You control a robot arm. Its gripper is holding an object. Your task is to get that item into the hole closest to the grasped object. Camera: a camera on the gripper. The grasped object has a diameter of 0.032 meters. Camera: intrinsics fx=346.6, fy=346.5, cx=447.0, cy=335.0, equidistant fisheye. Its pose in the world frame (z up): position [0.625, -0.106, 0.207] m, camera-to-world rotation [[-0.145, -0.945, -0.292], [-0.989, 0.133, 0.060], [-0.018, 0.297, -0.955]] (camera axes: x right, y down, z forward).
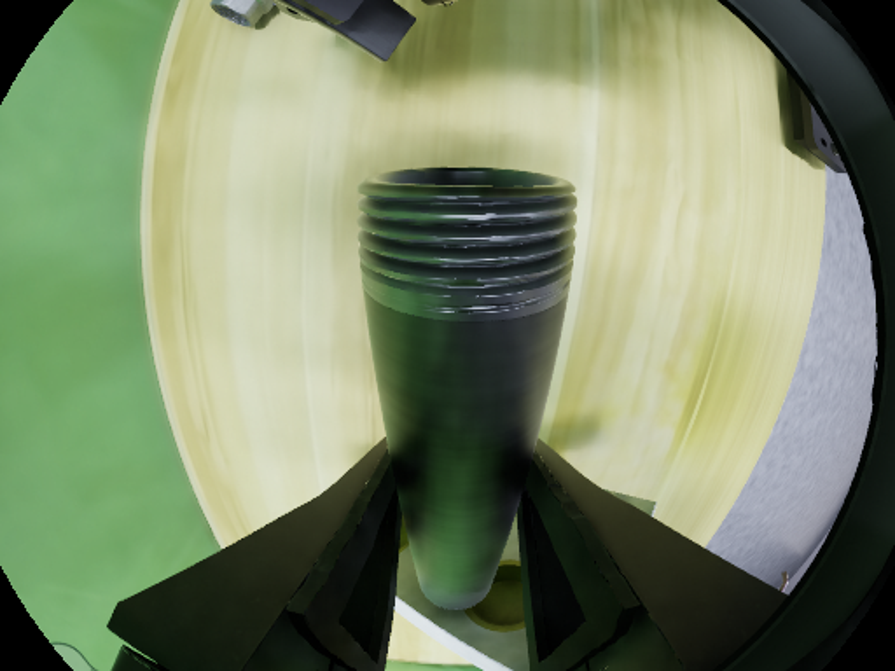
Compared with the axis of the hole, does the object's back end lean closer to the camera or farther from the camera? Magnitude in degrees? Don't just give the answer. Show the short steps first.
Leading end at (455, 576)
50 mm back along its center line: (457, 530)
If it were straight, that would be at (436, 501)
The difference has a component of 28.0 px closer to the camera
At about 2.09 px/mm, that's 28.0 / 2.09 = 13.4 mm
Its back end leans asin(13.4 / 50) = 16° that way, so its leading end points farther from the camera
Answer: Closer, 16 degrees
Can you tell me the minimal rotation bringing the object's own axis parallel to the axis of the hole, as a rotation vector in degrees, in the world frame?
[0, 15, 8]
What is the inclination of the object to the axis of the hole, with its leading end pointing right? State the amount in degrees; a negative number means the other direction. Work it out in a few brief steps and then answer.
Leading end at (455, 576)
50 mm back along its center line: (457, 530)
If it were straight, that would be at (436, 501)
The difference has a component of 17.6 px right
At about 3.01 px/mm, that's 17.6 / 3.01 = 5.8 mm
Its back end leans asin(5.8 / 50) = 7° that way, so its leading end points left
Answer: -7
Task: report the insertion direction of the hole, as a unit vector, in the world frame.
[-1.00, 0.00, 0.00]
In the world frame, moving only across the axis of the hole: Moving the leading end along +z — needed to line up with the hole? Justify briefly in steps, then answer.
Move right ≈ 20.2 mm, along [0.00, -1.00, -0.09]
Move farther from the camera ≈ -10.0 mm, along [0.00, 0.09, -1.00]
z: 20.2 × -0.09 + -10.0 × -1.0 = 8.2 mm
Answer: Yes
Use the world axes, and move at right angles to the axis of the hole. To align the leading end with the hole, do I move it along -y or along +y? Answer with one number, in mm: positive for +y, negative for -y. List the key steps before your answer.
Move right ≈ 20.2 mm, along [0.00, -1.00, -0.09]
Move farther from the camera ≈ -10.0 mm, along [0.00, 0.09, -1.00]
y: 20.2 × -1.0 + -10.0 × 0.09 = -21.1 mm
Answer: -21.1
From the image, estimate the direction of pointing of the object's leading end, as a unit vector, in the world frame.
[-0.96, 0.14, -0.26]
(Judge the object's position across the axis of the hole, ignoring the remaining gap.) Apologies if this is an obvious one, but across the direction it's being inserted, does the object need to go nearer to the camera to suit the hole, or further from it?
nearer
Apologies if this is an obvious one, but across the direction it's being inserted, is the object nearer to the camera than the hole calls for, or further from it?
further
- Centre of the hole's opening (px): (506, 593)
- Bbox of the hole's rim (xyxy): [468, 564, 544, 625]
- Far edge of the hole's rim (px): (499, 565)
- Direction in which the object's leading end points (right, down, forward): [0.00, 0.85, 0.53]
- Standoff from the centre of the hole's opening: 6.3 mm
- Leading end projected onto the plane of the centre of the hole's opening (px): (457, 583)
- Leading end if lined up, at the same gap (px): (505, 587)
